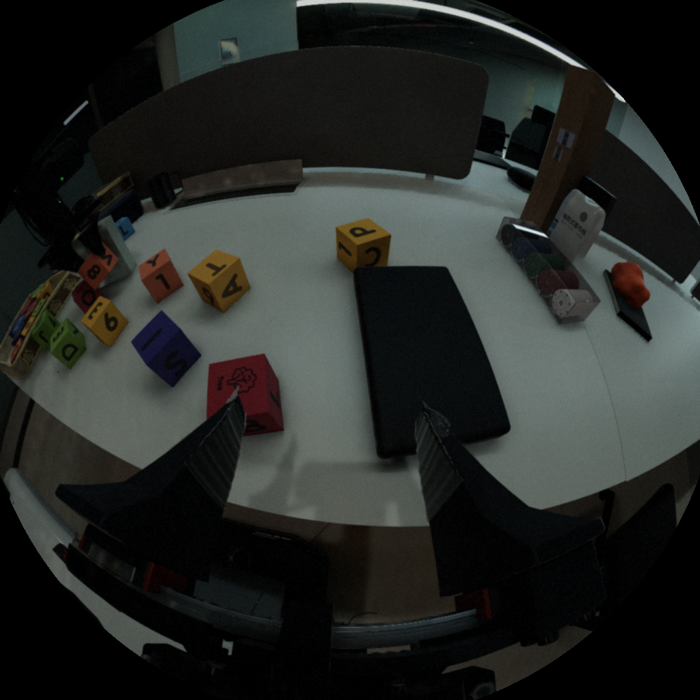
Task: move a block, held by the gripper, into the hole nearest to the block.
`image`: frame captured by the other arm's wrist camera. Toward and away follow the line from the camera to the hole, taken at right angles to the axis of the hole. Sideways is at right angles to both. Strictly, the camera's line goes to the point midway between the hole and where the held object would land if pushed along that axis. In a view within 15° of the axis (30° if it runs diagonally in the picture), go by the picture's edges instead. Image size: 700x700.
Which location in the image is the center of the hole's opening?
(96, 249)
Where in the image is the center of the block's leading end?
(103, 259)
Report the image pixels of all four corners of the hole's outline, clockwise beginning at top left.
(82, 244), (99, 234), (111, 255), (94, 264)
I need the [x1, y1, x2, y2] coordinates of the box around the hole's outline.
[82, 234, 111, 264]
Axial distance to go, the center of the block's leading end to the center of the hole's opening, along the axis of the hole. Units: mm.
Can't tell exactly at this size: roughly 1 to 58 mm. A closer look would help.
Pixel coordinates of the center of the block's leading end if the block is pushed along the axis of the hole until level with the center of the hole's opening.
(106, 253)
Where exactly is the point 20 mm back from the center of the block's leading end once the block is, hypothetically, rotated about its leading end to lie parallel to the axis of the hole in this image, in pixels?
(98, 266)
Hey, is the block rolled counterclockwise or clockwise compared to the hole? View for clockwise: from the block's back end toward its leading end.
Counterclockwise
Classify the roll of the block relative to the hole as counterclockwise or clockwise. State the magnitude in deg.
Counterclockwise, 19°
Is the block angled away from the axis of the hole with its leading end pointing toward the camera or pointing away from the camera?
Away
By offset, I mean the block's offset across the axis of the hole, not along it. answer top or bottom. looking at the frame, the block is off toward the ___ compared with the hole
bottom
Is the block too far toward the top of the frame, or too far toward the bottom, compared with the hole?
Too far toward the bottom
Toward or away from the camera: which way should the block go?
Away from the camera
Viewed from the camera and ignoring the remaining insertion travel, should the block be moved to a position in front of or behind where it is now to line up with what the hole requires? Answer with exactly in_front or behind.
behind
